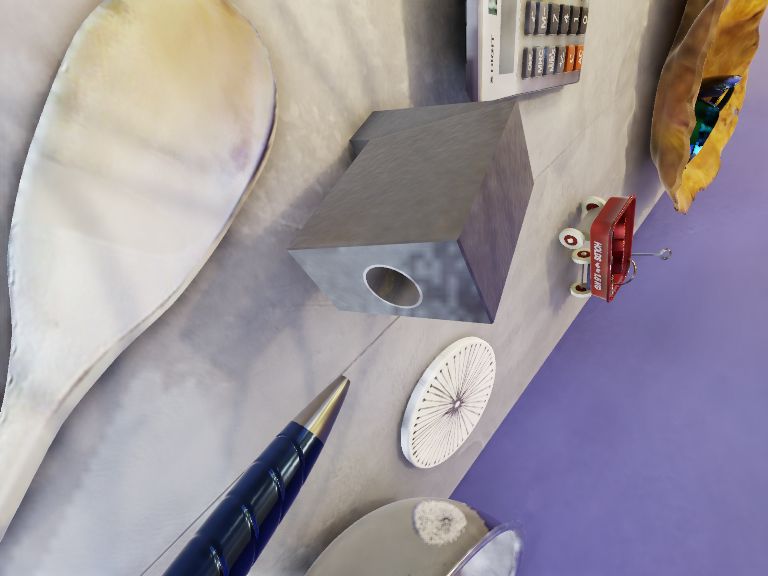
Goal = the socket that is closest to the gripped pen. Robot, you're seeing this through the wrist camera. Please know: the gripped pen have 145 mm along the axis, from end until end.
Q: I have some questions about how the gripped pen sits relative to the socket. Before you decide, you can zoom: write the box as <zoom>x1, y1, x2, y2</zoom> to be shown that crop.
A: <zoom>100, 106, 570, 576</zoom>
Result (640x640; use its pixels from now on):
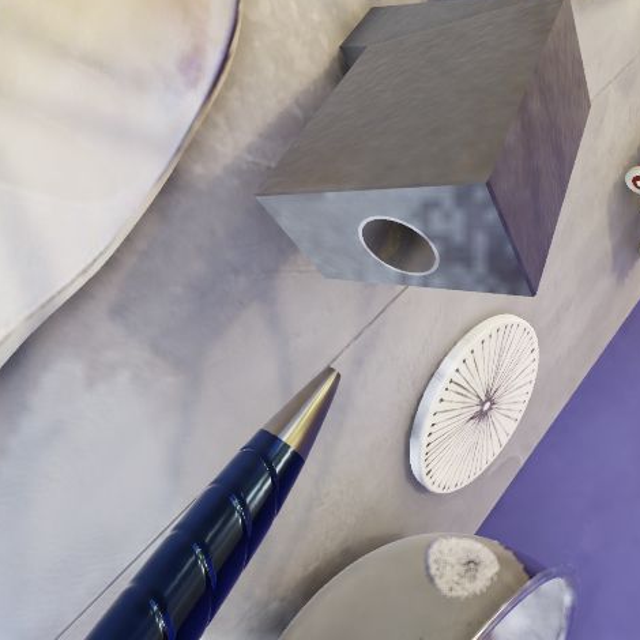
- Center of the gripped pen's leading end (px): (334, 372)
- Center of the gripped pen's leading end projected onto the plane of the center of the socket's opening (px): (399, 243)

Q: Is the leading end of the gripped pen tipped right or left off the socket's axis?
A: Right

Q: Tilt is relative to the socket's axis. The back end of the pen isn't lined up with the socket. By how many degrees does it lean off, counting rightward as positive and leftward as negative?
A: -8°

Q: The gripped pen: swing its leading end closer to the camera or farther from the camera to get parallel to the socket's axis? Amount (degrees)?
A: Closer, 6 degrees

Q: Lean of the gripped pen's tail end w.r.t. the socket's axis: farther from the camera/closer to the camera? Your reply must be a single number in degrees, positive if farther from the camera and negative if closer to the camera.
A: -6
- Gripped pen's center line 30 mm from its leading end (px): (203, 556)
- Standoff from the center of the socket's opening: 28 mm

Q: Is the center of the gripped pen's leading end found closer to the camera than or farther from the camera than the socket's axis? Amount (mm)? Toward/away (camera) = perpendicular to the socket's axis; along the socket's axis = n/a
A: Closer, 2 mm

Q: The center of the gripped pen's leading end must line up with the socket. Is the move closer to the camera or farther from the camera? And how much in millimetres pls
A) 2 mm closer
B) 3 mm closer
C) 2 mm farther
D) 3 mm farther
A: C
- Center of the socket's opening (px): (398, 247)
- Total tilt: 10 degrees
